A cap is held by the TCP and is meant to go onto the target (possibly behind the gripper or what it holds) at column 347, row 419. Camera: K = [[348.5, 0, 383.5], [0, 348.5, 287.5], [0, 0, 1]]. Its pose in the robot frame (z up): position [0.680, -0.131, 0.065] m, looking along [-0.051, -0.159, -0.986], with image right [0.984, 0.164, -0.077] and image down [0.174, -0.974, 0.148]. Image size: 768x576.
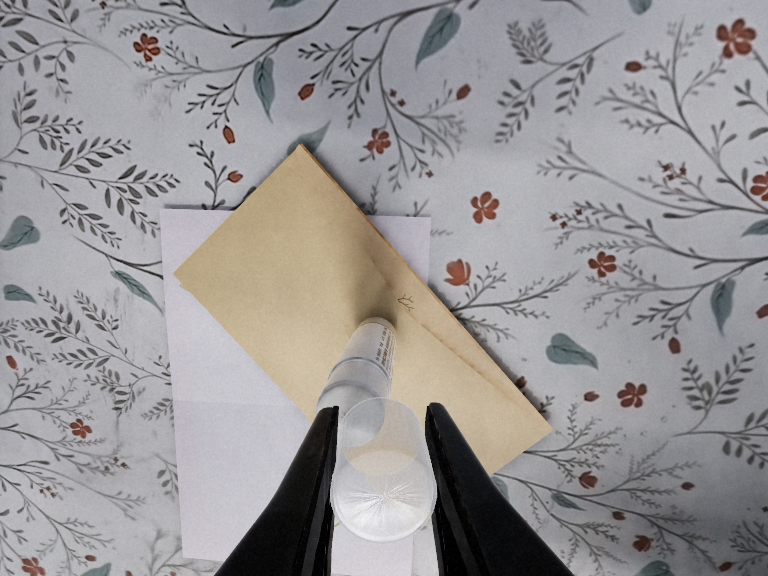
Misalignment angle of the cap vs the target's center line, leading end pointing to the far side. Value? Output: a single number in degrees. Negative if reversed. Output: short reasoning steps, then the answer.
Leading end at (380, 437)
20 mm back along its center line: (383, 482)
If it were straight, that would be at (373, 483)
The difference has a component of 2.9 px to the near side
At about 3.63 px/mm, that's 2.9 / 3.63 = 0.8 mm
Its tail end leans asin(0.8 / 20) = 2° that way, so its leading end points to the far side
Answer: 2
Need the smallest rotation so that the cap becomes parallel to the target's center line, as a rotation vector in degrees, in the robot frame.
[2, -6, 0]
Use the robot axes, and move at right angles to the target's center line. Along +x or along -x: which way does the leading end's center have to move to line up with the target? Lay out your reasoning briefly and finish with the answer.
Move right ≈ -11.4 mm, along [1.00, -0.07, 0.00]
Move to the far side ≈ 1.0 mm, along [-0.07, -1.00, 0.00]
x: -11.4 × 1.0 + 1.0 × -0.07 = -11.5 mm
Answer: -x
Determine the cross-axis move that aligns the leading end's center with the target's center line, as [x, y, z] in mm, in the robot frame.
[-11.5, -0.2, 0.0]
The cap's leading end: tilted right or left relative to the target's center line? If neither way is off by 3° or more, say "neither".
Left
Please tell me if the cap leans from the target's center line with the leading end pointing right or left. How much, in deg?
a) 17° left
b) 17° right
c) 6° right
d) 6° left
d
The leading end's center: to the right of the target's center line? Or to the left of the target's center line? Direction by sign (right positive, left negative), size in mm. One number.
11.4
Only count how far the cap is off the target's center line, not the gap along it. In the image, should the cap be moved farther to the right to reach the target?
No
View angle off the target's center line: 31°
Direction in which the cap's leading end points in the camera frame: [-0.04, -0.13, 0.99]
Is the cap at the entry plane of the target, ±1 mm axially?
No
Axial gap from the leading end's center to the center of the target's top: 6.8 mm
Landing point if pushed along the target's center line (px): (382, 425)
